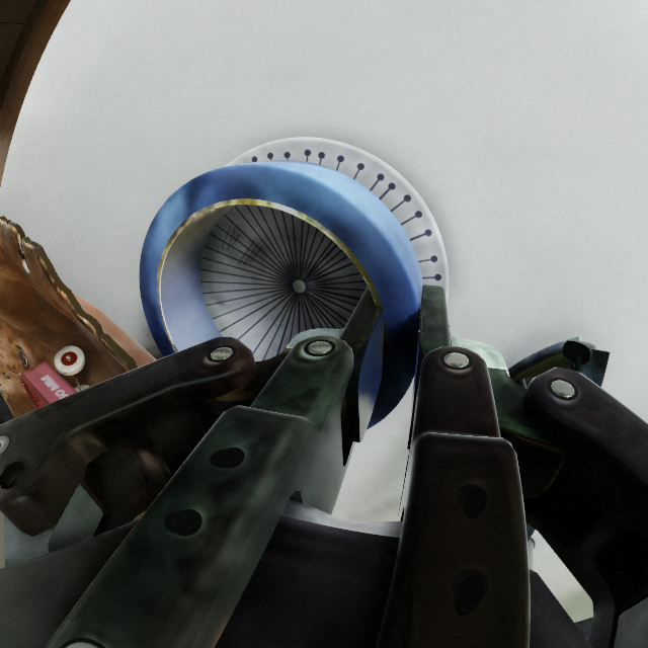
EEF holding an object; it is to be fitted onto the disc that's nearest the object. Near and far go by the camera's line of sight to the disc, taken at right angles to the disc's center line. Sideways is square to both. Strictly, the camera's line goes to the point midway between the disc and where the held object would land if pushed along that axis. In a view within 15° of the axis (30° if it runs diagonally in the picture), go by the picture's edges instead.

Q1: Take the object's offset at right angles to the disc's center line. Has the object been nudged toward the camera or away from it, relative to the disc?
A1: Away from it
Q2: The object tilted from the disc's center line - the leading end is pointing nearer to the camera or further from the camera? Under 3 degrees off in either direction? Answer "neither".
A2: neither
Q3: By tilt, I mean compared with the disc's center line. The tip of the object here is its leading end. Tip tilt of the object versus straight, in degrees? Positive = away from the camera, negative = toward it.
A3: -2°
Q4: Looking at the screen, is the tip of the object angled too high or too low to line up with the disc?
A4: Too high
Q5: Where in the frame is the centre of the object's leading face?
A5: (285, 298)
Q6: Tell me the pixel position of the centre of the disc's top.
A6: (298, 286)
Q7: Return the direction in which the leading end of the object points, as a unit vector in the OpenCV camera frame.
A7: [0.29, -0.48, 0.83]
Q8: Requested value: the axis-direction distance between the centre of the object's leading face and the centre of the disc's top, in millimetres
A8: 3.3 mm
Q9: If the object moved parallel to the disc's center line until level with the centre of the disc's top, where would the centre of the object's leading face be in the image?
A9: (289, 295)
